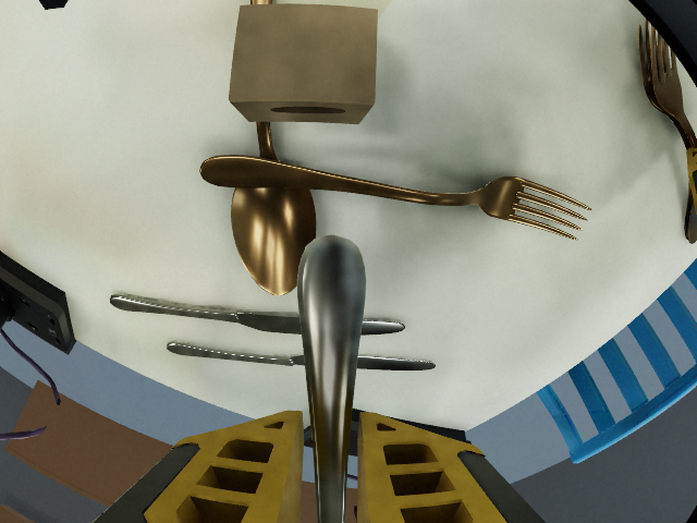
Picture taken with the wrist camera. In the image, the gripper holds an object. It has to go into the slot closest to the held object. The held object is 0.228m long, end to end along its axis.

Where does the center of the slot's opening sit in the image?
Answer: x=307, y=110
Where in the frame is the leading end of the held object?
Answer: x=333, y=234
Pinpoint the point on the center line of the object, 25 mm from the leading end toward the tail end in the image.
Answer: x=330, y=334
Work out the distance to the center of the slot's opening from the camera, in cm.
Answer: 8.8 cm
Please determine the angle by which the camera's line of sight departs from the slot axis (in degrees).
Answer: 76
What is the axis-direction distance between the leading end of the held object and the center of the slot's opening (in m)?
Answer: 0.0318
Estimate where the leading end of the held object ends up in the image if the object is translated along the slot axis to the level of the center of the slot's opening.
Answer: x=338, y=105
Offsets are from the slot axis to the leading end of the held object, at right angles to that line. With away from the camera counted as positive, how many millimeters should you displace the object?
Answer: 5.6 mm
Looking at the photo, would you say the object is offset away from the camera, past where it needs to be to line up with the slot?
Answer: No
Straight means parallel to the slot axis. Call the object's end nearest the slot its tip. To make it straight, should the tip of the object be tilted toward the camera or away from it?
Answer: The tip should be tilted 11° toward the camera.
